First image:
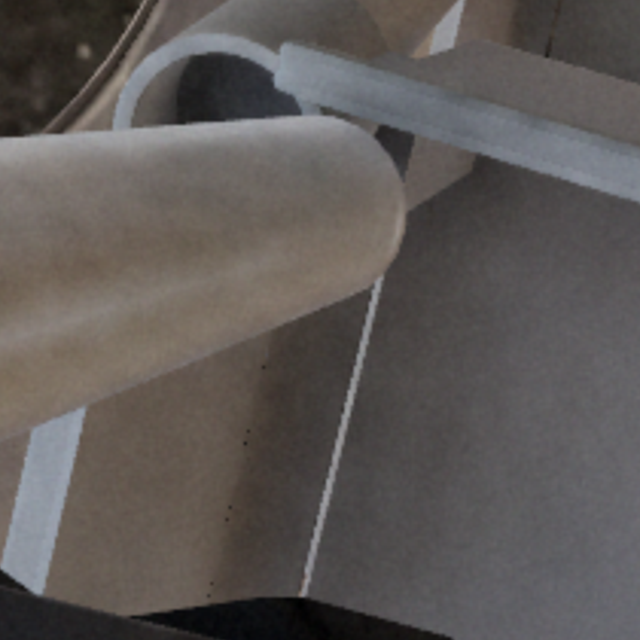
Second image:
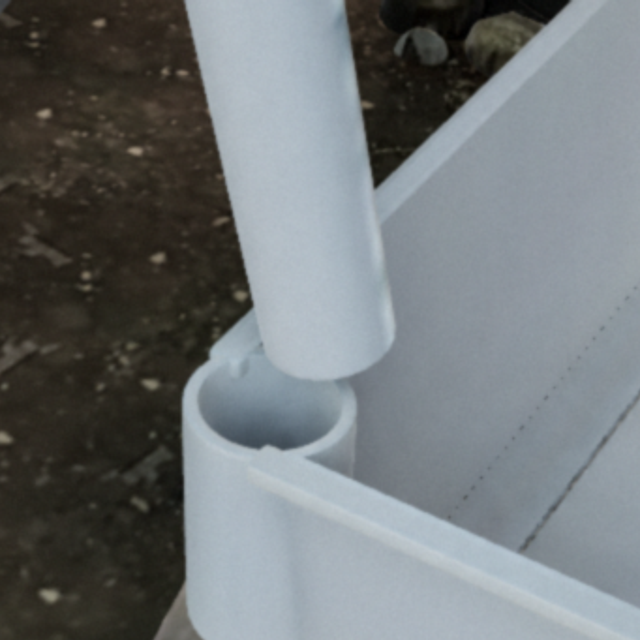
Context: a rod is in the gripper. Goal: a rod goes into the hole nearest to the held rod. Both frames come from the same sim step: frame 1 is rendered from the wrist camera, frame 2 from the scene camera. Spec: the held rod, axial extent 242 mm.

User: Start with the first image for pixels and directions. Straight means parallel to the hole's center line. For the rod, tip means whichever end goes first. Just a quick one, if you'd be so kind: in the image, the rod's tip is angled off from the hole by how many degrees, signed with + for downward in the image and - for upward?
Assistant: +10.6°
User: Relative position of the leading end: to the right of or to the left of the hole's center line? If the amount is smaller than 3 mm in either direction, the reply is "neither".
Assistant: Right
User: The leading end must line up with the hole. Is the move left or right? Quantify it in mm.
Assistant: Left, 8.8 mm
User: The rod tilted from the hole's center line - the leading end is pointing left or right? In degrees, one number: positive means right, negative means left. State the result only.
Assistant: 2.9
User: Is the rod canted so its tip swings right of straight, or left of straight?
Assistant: Right
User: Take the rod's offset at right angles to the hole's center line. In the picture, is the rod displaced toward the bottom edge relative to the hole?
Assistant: Yes
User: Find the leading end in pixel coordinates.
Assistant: (318, 207)
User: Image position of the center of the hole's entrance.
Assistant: (218, 145)
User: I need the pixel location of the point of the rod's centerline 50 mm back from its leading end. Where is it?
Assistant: (109, 256)
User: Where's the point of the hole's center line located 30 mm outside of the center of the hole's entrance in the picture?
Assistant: (113, 243)
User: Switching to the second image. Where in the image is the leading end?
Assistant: (329, 337)
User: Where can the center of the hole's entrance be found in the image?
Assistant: (270, 400)
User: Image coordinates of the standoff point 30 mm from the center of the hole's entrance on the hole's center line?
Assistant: (276, 155)
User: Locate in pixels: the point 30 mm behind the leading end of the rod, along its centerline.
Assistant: (281, 88)
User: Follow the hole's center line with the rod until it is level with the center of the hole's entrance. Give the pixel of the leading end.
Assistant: (328, 358)
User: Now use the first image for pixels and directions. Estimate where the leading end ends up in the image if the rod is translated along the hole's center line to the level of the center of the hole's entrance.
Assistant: (325, 198)
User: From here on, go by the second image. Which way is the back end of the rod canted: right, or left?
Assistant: It's canted left.
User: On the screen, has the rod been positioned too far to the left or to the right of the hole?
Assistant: It has been positioned too far to the right.
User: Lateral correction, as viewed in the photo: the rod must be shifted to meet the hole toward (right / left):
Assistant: Left
